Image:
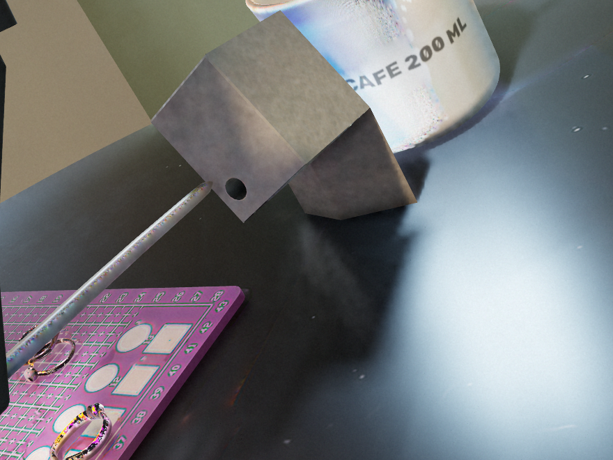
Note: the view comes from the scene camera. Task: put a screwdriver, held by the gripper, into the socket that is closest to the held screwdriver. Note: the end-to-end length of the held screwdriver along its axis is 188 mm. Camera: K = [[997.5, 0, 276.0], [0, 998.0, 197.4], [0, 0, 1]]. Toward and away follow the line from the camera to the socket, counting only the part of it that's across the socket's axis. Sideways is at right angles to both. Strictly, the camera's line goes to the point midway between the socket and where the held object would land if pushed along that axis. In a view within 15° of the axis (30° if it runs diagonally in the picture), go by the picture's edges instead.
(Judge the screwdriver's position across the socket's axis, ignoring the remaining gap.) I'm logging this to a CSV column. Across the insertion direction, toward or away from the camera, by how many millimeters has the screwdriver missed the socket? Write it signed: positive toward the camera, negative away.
-1.6
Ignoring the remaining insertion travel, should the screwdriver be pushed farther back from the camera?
No.
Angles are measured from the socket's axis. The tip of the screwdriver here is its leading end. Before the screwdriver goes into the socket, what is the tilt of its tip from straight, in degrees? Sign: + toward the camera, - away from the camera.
+2°
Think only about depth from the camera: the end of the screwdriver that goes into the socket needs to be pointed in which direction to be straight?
Away from the camera
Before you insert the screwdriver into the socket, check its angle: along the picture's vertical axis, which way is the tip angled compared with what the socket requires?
Up
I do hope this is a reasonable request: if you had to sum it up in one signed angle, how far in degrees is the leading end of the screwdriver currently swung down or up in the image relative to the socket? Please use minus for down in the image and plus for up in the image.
+2°
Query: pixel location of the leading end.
(211, 182)
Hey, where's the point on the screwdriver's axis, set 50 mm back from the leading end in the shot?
(112, 267)
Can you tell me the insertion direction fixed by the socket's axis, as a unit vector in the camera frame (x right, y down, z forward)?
[0.47, -0.42, 0.77]
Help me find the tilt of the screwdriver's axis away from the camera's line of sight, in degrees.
44 degrees
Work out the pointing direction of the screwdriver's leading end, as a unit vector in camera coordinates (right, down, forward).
[0.48, -0.46, 0.75]
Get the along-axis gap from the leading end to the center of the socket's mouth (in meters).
0.0048 m
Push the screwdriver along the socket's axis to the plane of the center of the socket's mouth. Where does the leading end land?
(220, 175)
